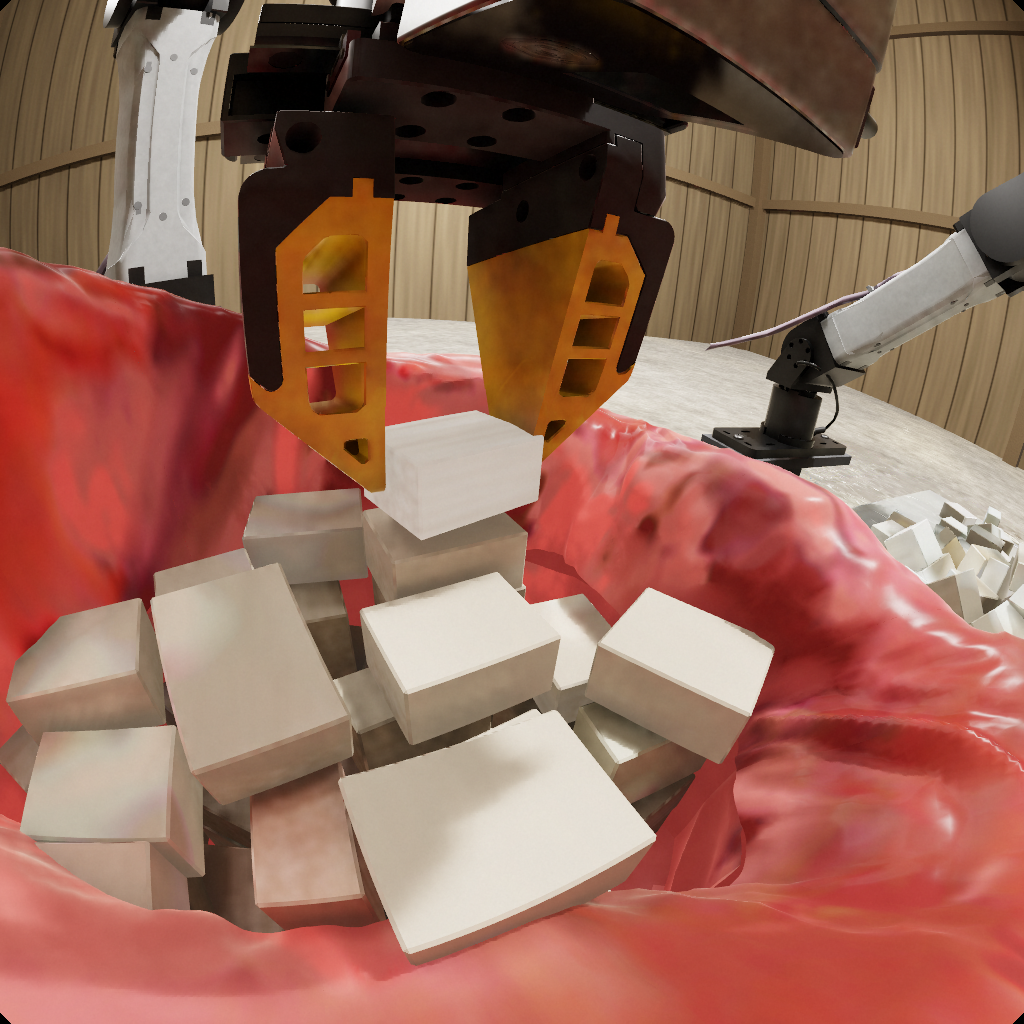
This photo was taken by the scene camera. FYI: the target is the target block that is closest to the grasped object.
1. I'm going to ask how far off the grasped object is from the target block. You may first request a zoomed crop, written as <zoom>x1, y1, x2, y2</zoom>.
<zoom>270, 340, 600, 670</zoom>
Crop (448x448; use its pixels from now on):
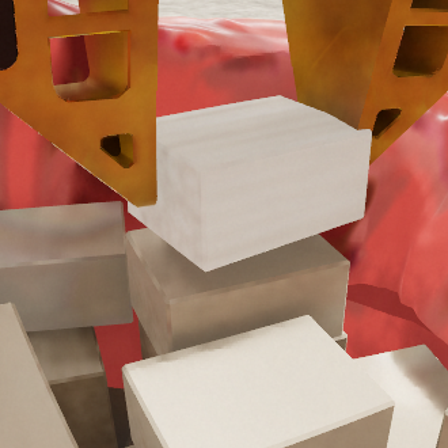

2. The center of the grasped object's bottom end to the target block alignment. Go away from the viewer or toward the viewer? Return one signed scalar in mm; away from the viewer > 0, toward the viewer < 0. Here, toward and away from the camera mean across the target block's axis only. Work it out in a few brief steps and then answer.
Leading end at (245,216), target block at (234,245)
Gap along the axis ≈ 5.9 mm
Pushed straight on, it lands at (245,244)
Its miss has a component of 1.3 px away from the viewer
Scale that way ≈ 2.58 px/mm
Offset = 1.3 / 2.58 = 0.5 mm
So: -0.5

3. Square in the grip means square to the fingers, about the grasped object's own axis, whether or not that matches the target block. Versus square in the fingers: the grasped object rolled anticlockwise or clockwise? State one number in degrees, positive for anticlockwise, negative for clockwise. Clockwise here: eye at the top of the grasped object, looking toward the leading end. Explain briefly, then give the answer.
Across its leading end, its midline runs from (162,241) to (318,194)
Square in the fingers, that would run from (153,232) to (329,201)
So it's rolled about 12° anticlockwise
So: 12

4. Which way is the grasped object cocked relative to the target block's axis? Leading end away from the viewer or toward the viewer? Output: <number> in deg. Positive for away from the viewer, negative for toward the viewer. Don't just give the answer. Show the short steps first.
Leading end at (245,216)
10 mm back along its center line: (246,165)
If it were straight, that would be at (247,165)
The difference has a component of 0.4 px away from the viewer
At about 2.12 px/mm, that's 0.4 / 2.12 = 0.2 mm
Its top leans asin(0.2 / 10) = 1° that way, so its leading end points toward the viewer
So: -1

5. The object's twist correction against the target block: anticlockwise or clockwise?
The twist correction is clockwise.

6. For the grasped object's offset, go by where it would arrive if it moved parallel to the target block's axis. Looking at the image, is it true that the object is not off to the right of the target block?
No
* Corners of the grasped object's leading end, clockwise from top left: (126,213), (276,173), (365,219), (204,274)
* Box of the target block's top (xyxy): [123, 201, 353, 303]
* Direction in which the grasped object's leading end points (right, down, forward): [-0.07, 0.89, 0.45]
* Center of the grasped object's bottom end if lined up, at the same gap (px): (234,217)
